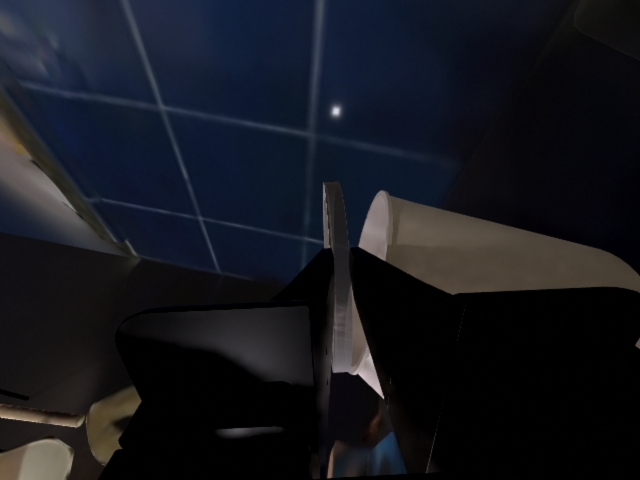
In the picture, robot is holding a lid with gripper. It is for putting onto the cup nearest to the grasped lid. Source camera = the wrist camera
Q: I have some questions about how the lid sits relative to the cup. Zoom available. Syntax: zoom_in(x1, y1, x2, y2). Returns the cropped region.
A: zoom_in(210, 130, 530, 450)
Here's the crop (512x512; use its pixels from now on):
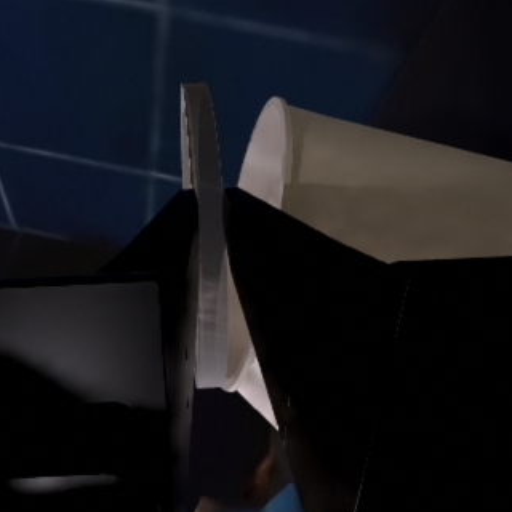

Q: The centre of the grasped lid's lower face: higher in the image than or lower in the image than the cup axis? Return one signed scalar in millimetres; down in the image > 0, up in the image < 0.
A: -0.6

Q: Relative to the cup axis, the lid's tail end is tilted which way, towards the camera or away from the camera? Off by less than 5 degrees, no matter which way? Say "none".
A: none

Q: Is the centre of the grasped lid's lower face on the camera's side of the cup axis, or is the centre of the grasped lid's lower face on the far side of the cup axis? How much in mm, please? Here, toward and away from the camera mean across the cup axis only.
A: Hard to tell from this view: somewhere between 8.0 mm to the camera's side and 9.0 mm to the far side. I'd look again from closer, or from another side.

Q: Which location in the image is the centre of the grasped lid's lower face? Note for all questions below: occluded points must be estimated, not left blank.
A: [208, 228]

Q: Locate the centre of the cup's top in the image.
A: [243, 236]

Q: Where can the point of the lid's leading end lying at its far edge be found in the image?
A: [200, 226]

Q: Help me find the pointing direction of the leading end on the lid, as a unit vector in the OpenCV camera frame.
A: [1.00, -0.05, 0.01]

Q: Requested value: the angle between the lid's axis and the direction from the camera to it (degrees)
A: 86 degrees

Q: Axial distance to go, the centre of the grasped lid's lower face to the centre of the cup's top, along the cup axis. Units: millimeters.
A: 14.1 mm

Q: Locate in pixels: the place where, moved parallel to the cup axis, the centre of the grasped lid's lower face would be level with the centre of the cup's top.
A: [243, 234]

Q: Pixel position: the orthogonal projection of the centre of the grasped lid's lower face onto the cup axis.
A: [208, 229]
